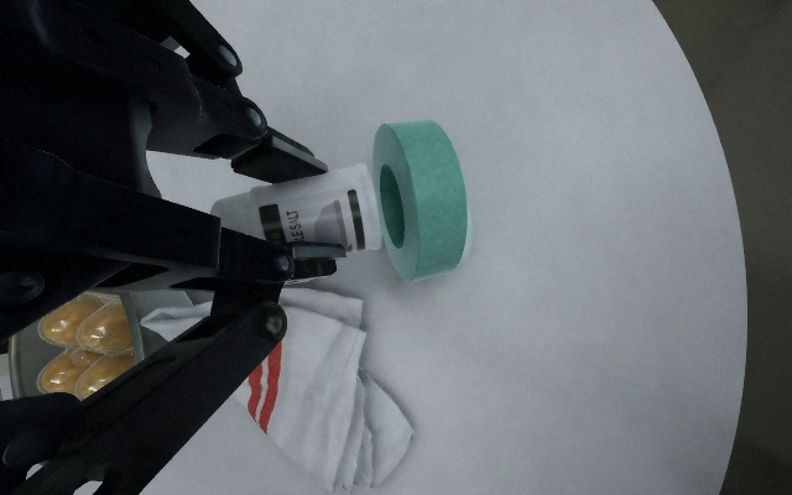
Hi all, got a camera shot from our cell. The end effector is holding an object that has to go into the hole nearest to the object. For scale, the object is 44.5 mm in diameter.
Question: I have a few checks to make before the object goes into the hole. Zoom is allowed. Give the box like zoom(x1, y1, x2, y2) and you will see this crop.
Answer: zoom(210, 70, 460, 320)
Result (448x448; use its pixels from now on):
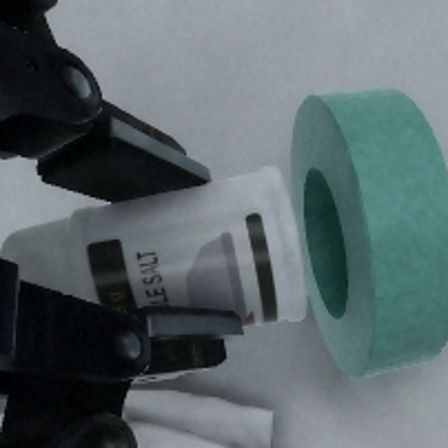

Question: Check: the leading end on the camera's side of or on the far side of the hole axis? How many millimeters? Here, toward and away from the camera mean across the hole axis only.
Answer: Can't tell exactly from this view: probably between 7.0 mm to the camera's side and 5.0 mm to the far side. I'd look again from closer, or from another side.

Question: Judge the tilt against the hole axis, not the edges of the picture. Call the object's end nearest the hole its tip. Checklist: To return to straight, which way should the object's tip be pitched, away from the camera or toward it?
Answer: The tip should be pitched 2° away from the camera.

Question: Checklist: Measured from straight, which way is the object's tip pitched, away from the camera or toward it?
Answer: The tip is pitched 2° toward the camera.

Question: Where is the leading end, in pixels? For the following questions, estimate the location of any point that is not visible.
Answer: [290, 244]

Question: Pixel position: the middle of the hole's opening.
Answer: [323, 245]

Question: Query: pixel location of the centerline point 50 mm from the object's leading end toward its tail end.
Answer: [107, 276]

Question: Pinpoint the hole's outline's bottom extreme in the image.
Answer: [335, 319]

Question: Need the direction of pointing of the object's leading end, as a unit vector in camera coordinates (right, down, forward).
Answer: [0.96, -0.20, 0.18]

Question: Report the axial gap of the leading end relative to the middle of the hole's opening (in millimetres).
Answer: 9.9 mm

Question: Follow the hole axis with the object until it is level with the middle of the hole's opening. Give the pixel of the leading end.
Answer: [323, 239]

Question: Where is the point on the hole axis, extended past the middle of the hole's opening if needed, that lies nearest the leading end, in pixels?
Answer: [290, 251]

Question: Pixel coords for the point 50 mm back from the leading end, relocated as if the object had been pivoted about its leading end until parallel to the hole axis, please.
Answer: [105, 275]
